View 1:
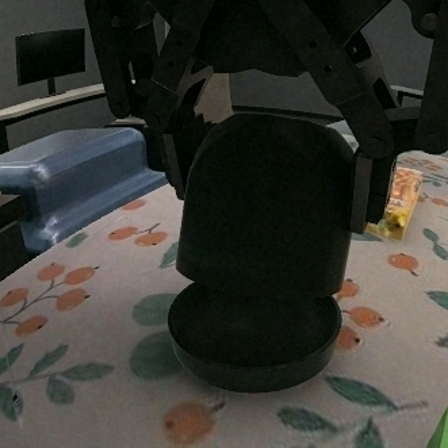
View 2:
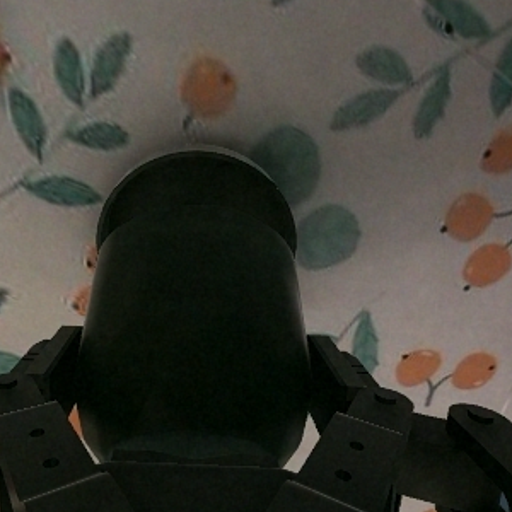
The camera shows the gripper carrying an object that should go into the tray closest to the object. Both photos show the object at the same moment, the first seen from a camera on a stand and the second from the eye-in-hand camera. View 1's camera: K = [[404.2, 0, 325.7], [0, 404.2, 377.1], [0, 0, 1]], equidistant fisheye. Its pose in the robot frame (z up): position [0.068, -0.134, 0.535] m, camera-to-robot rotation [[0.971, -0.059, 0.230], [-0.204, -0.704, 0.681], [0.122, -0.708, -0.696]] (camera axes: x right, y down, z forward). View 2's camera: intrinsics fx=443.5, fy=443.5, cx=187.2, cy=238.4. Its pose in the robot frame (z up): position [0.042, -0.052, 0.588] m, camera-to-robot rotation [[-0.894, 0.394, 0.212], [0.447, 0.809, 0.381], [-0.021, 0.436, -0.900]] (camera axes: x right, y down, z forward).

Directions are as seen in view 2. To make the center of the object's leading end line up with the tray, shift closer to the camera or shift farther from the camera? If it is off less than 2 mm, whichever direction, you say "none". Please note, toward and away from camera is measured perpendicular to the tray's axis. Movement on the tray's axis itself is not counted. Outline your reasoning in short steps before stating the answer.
View 2: leading end at (195, 283), tray at (195, 249)
View 1: leading end at (259, 270), tray at (255, 309)
Let g be the gap along the axis, d the offset away from view 2's camera, and s the offset to the right in view 2
s ≈ -0.1 mm
In view 2 it looks 12.9 mm out along the axis: 0.46 g + 0.89 d = 12.9
In view 1 it looks 18.2 mm out along the axis: 0.82 g + 0.54 d + 0.22 s = 18.2
Solving: g = 19.2 mm, d = 4.6 mm
=> closer
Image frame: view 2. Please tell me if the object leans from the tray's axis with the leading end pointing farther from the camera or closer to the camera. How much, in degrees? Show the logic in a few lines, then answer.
If it were straight, the object would be seen about 32° from end-on
It's seen about 47° from end-on
Its back end leans 47 - 32 = 15° farther from the camera, so its leading end points closer to the camera
=> closer, 15 degrees
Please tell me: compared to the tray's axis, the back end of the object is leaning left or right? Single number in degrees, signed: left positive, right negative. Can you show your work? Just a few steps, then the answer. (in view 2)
Leading end at (195, 283)
50 mm back along its center line: (192, 406)
If it were straight, that would be at (193, 376)
The difference has a component of 1.1 px left
At about 3.43 px/mm, that's 1.1 / 3.43 = 0.3 mm
Its back end leans asin(0.3 / 50) = 0° that way
=> 0
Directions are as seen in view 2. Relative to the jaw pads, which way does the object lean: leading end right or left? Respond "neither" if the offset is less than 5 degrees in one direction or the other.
neither
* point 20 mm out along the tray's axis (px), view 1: (255, 273)
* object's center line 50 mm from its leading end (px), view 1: (277, 162)
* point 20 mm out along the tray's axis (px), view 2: (195, 273)
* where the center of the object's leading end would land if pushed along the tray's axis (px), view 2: (195, 259)
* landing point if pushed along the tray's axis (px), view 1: (258, 304)
